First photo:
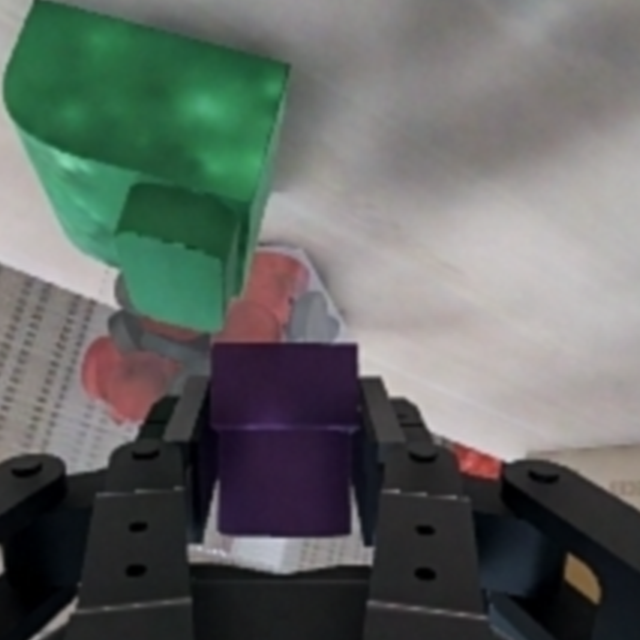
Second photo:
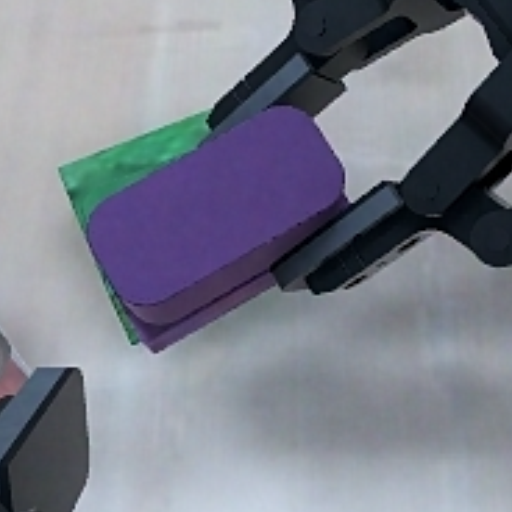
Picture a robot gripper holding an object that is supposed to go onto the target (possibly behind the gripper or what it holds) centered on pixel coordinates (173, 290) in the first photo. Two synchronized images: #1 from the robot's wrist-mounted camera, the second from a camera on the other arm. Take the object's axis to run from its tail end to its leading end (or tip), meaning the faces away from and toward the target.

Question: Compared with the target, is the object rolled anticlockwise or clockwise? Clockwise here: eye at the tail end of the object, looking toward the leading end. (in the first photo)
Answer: Anticlockwise
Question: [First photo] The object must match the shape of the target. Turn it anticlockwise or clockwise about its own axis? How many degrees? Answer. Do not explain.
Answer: Clockwise, 5°
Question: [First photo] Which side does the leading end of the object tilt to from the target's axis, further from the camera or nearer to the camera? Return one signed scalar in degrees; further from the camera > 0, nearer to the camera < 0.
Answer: -5
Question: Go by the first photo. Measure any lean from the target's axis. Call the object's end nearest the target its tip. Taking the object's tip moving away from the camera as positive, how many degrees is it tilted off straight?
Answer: -5°
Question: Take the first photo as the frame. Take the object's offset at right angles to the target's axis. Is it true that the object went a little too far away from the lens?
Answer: No
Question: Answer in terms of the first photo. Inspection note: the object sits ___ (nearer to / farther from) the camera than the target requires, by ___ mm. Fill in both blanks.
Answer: Nearer to, 6 mm
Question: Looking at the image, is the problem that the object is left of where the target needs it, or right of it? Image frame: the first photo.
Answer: It's right of it.
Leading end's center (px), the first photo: (285, 368)
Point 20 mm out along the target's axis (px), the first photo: (152, 362)
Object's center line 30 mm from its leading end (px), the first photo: (284, 489)
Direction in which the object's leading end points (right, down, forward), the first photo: [0.01, -0.99, 0.17]
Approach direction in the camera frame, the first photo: [0.23, -0.93, 0.27]
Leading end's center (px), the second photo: (228, 249)
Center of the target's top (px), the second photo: (178, 193)
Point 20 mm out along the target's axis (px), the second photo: (168, 154)
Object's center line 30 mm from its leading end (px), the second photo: (219, 215)
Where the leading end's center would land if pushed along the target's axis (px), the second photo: (233, 274)
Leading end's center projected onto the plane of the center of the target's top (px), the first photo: (297, 316)
